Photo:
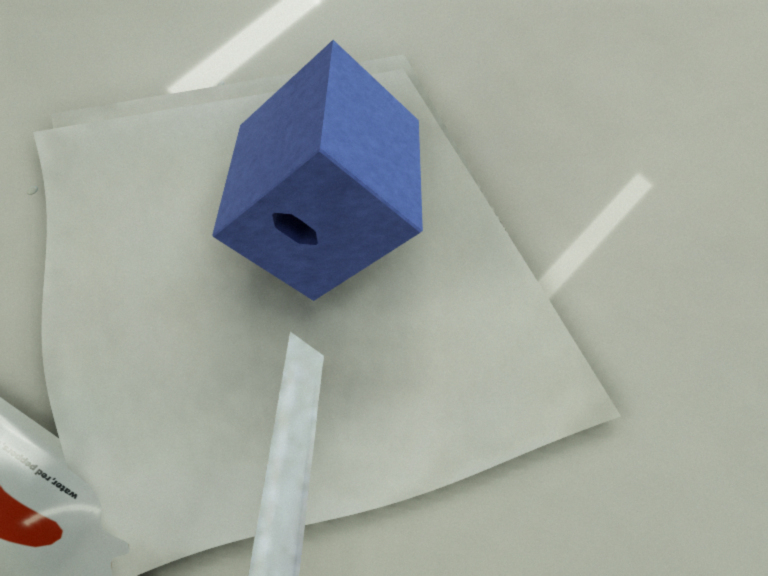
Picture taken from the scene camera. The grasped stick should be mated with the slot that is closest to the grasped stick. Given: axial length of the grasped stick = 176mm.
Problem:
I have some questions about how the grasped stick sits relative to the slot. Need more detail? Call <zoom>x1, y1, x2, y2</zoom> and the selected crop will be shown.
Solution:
<zoom>80, 150, 480, 550</zoom>
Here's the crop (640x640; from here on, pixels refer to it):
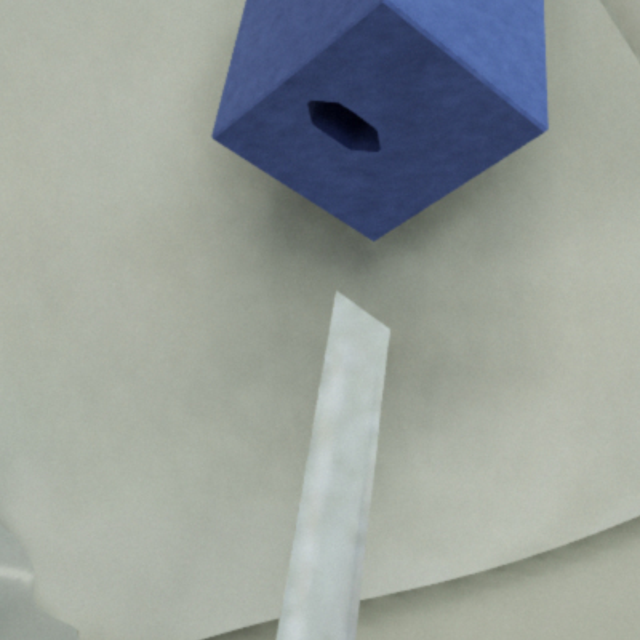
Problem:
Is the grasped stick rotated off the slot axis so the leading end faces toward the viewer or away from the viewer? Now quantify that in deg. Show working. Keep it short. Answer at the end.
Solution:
Leading end at (363, 310)
30 mm back along its center line: (331, 533)
If it were straight, that would be at (336, 557)
The difference has a component of 19.9 px toward the viewer
At about 4.37 px/mm, that's 19.9 / 4.37 = 4.6 mm
Its rear end leans asin(4.6 / 30) = 9° that way, so its leading end points away from the viewer
Answer: Away, 9°
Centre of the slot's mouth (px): (344, 126)
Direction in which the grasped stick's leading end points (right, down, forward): [0.01, -0.65, 0.76]
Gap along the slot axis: 30.4 mm
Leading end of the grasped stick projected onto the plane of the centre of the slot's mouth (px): (383, 128)
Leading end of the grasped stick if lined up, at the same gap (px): (319, 309)
